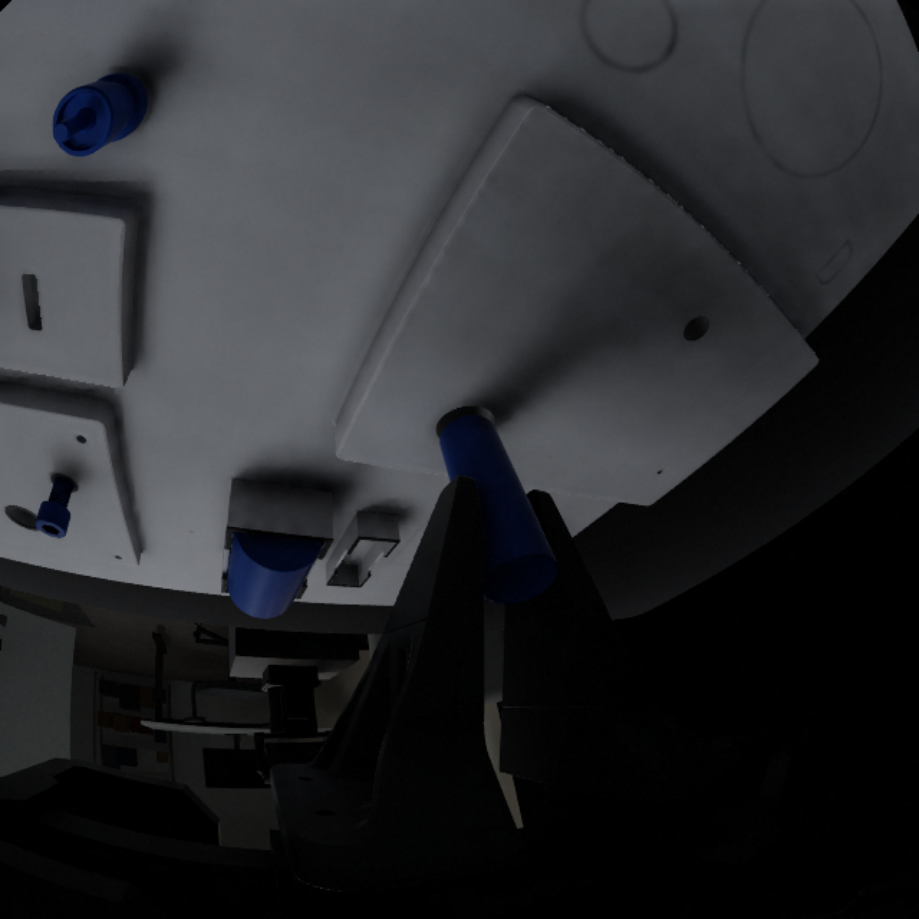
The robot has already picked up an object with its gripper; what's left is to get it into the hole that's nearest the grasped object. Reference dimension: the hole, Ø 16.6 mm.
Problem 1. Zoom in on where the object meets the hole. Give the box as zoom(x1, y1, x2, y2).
zoom(330, 370, 650, 690)
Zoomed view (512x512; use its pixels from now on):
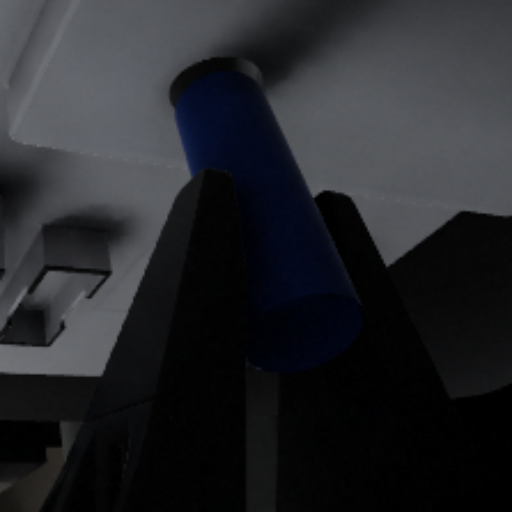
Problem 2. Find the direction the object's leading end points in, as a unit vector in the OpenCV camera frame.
[-0.20, -0.61, 0.77]
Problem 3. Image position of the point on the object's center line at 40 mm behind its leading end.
(284, 281)
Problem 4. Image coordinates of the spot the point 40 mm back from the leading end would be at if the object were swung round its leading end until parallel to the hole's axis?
(273, 322)
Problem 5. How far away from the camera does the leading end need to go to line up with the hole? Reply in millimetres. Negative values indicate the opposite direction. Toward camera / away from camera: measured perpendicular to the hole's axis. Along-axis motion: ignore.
0.5
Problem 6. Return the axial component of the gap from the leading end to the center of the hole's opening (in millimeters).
4.8 mm
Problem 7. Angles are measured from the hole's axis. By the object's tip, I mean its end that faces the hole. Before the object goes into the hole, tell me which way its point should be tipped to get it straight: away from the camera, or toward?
Toward
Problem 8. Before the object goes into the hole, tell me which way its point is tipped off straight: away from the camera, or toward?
Away
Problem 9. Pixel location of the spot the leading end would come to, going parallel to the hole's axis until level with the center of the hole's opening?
(215, 87)
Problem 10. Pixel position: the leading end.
(220, 108)
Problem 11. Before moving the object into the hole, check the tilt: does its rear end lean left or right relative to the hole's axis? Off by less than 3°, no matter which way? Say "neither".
right
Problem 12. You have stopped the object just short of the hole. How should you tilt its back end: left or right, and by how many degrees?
Left, 4°
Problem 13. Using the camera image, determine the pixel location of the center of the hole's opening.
(216, 89)
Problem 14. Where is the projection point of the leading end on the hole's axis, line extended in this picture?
(221, 110)
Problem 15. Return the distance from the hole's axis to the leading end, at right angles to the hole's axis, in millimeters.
0.6 mm
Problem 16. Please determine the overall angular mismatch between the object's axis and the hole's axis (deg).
16°
